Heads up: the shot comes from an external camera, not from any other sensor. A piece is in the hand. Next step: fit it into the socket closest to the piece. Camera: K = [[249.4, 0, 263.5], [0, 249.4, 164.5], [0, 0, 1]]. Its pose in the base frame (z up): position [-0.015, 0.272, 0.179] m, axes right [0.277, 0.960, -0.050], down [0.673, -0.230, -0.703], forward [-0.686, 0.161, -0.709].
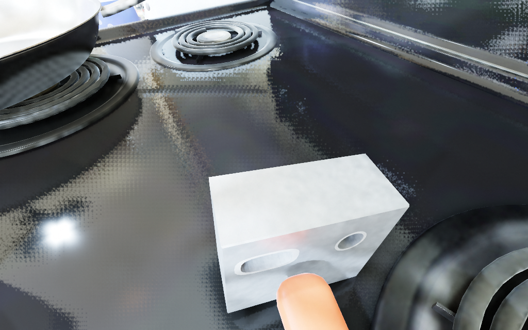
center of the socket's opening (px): (267, 262)
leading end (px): (296, 277)
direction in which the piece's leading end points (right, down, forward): [-0.28, -0.66, 0.70]
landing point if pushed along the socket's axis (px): (289, 257)
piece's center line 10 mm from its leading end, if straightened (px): (309, 311)
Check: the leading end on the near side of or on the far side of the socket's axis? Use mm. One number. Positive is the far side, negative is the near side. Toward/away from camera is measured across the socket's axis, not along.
+3
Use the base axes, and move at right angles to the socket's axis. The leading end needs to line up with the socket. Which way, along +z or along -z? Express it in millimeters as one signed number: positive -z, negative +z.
-2
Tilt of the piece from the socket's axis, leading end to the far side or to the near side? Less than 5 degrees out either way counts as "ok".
ok
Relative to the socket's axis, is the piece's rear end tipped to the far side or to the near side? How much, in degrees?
1 degree to the near side
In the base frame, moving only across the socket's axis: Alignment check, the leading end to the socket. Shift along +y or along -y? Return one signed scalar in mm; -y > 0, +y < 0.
+8
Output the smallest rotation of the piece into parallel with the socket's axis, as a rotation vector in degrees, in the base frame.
[0, 1, 0]
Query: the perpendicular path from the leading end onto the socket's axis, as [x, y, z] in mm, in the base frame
[0.0, -7.5, 1.8]
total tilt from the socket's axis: 1 degree
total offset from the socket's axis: 8 mm
